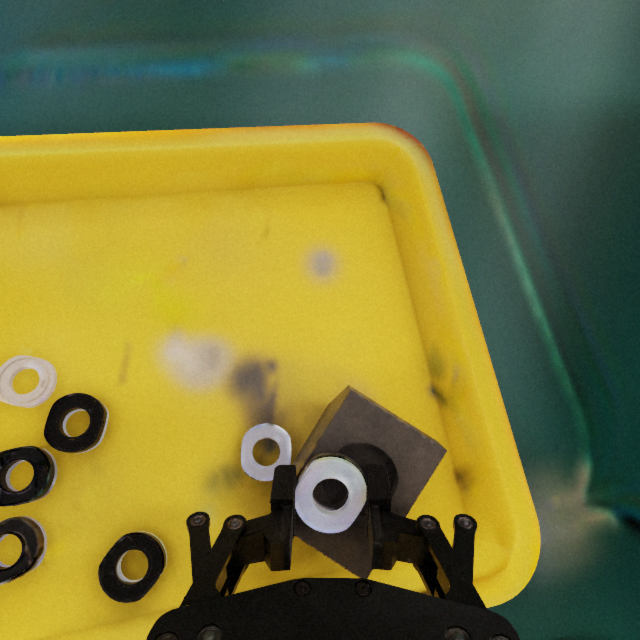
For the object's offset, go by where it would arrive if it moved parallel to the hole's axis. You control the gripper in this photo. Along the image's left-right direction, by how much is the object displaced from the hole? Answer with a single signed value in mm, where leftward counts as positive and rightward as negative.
+11.6 mm
